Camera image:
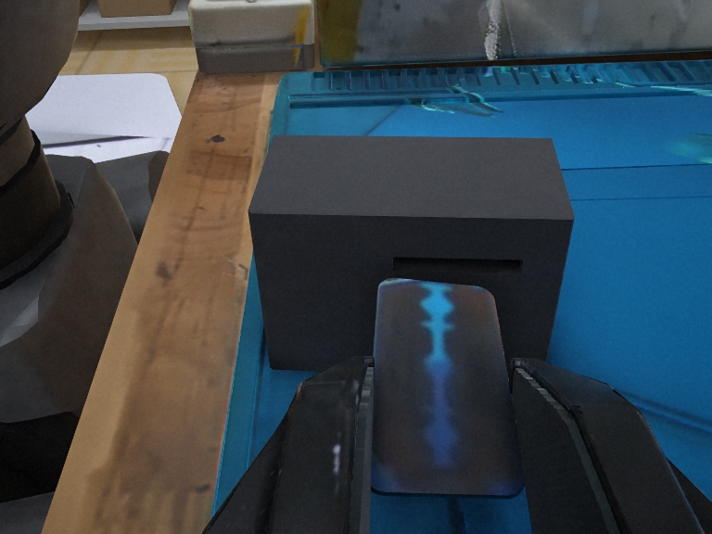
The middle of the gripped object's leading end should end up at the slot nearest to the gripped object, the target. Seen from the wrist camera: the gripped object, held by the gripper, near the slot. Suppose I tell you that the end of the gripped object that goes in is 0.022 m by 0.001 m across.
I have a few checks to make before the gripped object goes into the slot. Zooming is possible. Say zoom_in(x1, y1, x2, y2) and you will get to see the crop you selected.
zoom_in(270, 164, 640, 534)
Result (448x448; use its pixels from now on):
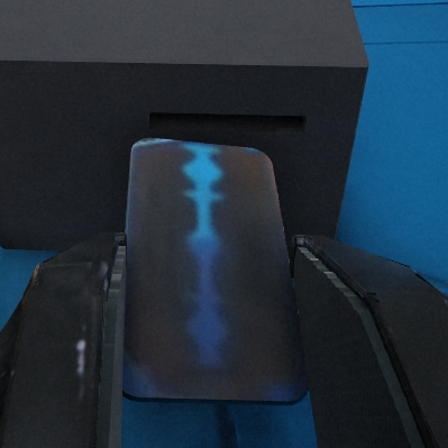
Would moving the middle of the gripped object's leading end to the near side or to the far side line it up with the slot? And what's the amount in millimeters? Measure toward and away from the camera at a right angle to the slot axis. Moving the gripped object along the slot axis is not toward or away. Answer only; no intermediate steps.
2.8 mm to the far side
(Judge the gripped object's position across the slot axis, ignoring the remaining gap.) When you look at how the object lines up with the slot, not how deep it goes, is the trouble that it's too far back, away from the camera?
No
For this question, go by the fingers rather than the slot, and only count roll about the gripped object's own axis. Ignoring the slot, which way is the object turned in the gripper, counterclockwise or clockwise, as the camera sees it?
It's turned clockwise in the gripper.
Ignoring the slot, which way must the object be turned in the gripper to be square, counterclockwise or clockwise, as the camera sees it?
It must be turned counterclockwise in the gripper.
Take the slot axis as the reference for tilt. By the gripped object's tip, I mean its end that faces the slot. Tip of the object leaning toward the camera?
Yes
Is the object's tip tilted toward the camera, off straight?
Yes.
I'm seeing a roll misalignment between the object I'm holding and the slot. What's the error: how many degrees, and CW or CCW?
7.8° CW
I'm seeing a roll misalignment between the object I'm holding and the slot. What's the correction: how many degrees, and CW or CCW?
7.8° CCW
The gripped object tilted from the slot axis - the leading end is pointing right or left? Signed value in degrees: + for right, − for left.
-0.2
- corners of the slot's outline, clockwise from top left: (148,112), (307,116), (304,132), (148,128)
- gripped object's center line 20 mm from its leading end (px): (205,255)
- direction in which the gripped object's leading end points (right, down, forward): [0.06, -0.70, 0.71]
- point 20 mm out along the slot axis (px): (232,212)
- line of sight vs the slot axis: 38.0 degrees
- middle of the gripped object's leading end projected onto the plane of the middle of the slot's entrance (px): (200,108)
